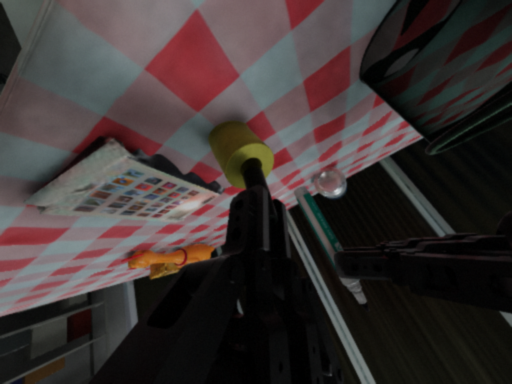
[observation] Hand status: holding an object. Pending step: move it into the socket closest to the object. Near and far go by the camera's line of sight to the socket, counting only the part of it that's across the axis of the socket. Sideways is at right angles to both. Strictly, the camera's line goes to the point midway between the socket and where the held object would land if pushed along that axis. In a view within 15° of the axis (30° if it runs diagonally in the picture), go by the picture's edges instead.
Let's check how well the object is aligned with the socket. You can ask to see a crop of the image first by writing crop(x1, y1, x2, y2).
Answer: crop(200, 110, 300, 210)
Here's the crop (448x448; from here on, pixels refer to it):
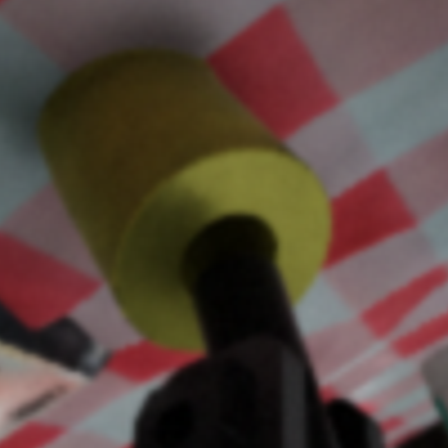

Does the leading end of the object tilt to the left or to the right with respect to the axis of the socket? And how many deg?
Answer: Right, 13.4°

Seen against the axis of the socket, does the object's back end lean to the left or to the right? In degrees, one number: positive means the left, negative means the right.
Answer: 13.4
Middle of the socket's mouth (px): [229, 260]
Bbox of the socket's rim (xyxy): [180, 212, 277, 304]
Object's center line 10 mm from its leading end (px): [249, 329]
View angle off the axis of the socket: 42.0°
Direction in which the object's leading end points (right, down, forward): [-0.21, -0.72, 0.66]
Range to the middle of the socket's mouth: 13.3 cm
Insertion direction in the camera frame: [-0.43, -0.63, 0.65]
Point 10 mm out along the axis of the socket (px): [253, 292]
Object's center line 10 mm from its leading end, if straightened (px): [263, 323]
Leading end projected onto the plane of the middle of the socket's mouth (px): [220, 266]
